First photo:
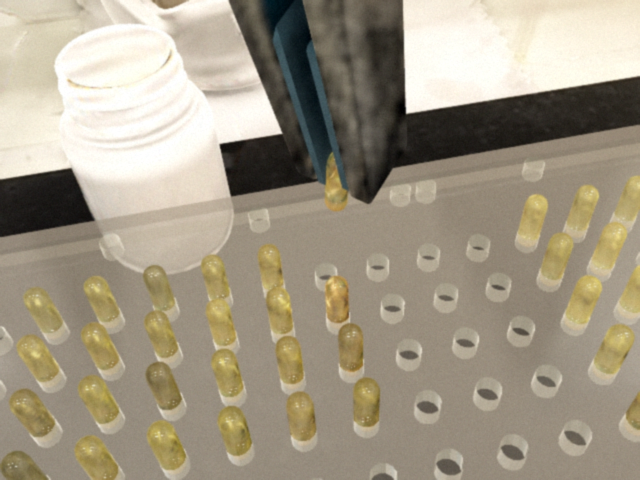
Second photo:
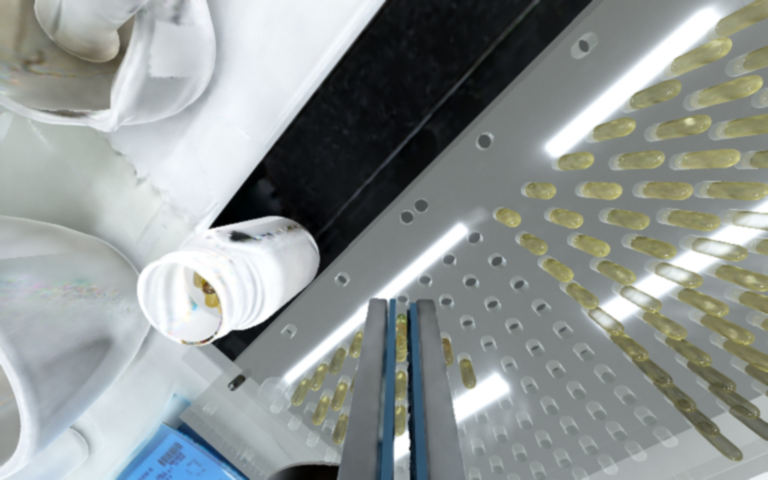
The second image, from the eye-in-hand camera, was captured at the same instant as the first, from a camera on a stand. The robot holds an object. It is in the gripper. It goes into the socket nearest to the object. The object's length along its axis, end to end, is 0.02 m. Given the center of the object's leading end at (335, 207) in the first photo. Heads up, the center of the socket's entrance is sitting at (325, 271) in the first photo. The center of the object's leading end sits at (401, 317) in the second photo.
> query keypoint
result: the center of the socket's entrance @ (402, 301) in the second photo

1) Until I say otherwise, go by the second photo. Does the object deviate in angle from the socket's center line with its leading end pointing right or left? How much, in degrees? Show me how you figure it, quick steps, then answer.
Leading end at (401, 317)
10 mm back along its center line: (401, 331)
If it were straight, that would be at (399, 331)
The difference has a component of 2.2 px right
At about 2.72 px/mm, that's 2.2 / 2.72 = 0.8 mm
Its tail end leans asin(0.8 / 10) = 5° that way, so its leading end points left
=> 5 degrees left
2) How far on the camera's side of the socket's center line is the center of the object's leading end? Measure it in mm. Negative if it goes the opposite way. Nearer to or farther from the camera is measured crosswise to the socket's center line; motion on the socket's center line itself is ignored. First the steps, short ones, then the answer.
The second photo: leading end at (401, 317), socket at (402, 301)
The first photo: leading end at (335, 207), socket at (325, 271)
Let g be the gap along the axis, d the offset away from the second photo's camera, and s the offset to the right in the second photo
s ≈ 0.8 mm
In the second photo it looks 6.2 mm out along the axis: 0.45 g + 0.89 d - 0.01 s = 6.2
In the first photo it looks 16.5 mm out along the axis: 0.64 g - 0.56 d - 0.52 s = 16.5
Solving: g = 22.6 mm, d = -4.4 mm
=> 4.4
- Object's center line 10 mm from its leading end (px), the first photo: (337, 180)
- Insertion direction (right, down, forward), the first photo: [0.05, 0.68, 0.73]
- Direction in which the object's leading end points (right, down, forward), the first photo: [-0.01, 0.64, 0.77]
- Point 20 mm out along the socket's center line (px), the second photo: (398, 323)
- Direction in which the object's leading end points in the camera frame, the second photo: [0.06, -0.24, 0.97]
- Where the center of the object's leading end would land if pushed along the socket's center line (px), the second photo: (405, 293)
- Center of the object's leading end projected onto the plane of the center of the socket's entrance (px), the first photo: (338, 263)
